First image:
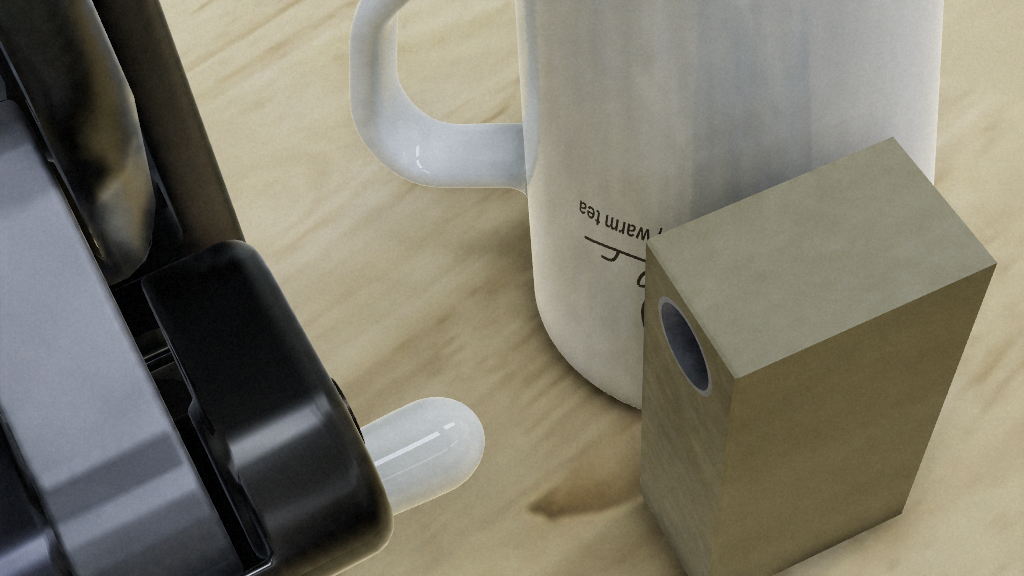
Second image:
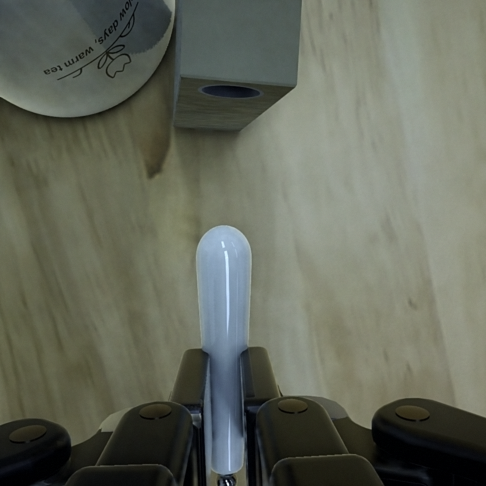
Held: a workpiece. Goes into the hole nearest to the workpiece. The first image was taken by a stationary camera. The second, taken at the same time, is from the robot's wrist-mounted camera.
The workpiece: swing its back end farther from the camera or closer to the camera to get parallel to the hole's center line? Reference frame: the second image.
Farther
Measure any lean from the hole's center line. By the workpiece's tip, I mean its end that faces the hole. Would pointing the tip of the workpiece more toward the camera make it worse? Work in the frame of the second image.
No
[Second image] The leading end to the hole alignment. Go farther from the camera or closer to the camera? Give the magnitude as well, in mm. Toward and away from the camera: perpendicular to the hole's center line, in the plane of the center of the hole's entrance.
2 mm farther
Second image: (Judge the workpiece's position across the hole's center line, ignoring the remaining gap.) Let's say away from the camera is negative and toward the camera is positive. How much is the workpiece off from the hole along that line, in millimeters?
+2 mm
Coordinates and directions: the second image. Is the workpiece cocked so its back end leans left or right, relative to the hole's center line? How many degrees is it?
3° right
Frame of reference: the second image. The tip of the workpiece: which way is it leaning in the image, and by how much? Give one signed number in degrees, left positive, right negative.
3°
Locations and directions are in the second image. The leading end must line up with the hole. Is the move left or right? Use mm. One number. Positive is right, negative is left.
0
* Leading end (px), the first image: (480, 423)
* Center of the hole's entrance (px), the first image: (684, 346)
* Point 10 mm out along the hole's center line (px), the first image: (623, 373)
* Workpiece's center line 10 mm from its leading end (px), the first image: (416, 453)
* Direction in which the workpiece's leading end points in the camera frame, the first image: [0.89, -0.39, 0.26]
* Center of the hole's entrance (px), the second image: (230, 91)
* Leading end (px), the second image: (223, 225)
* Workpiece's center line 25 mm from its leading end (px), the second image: (224, 326)
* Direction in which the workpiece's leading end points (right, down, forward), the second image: [-0.01, -1.00, -0.05]
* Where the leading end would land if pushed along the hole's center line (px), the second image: (229, 89)
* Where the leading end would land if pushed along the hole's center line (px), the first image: (683, 334)
